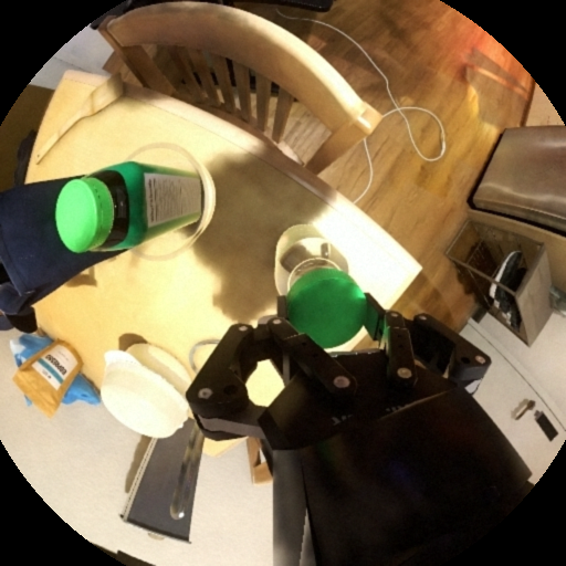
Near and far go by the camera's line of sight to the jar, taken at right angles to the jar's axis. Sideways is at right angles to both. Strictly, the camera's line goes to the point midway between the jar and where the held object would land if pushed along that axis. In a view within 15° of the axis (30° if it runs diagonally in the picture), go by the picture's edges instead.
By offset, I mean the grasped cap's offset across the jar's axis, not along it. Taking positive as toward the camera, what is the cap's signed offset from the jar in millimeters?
+3.3 mm
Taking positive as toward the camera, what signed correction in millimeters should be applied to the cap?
-3.3 mm
